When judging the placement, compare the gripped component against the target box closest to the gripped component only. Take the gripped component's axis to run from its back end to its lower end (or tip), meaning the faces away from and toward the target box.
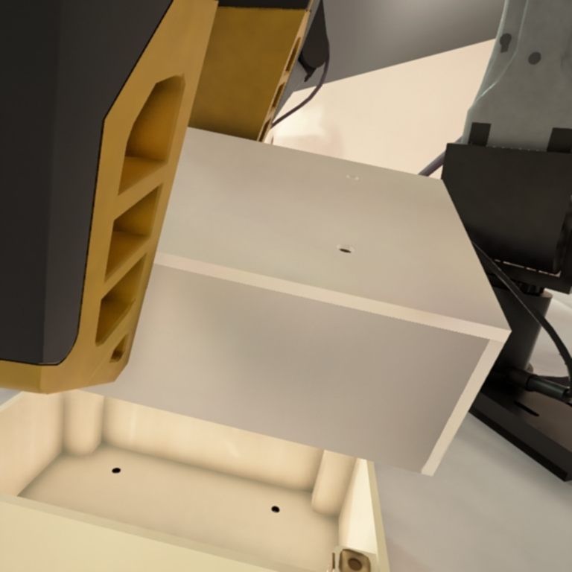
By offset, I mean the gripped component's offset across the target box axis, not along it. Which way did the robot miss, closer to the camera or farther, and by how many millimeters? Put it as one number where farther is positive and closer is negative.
-0.9 mm
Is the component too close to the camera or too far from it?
Too close
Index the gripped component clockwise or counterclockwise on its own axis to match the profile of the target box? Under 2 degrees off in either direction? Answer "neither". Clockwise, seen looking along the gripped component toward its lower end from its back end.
neither
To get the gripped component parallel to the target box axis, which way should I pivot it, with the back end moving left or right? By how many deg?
Right, 4 degrees
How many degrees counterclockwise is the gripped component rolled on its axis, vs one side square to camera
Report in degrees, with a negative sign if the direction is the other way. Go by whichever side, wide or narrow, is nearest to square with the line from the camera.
-16
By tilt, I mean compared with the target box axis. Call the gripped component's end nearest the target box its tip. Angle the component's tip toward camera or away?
toward
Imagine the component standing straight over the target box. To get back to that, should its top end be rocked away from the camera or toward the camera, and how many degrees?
Away from the camera, 19 degrees.
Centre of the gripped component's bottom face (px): [208, 307]
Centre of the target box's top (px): [188, 440]
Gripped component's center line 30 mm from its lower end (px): [214, 202]
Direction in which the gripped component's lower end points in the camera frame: [-0.15, 0.82, 0.56]
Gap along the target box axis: 4.14 cm
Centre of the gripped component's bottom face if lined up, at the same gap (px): [208, 306]
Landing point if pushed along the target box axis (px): [188, 442]
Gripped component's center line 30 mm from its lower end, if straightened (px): [225, 193]
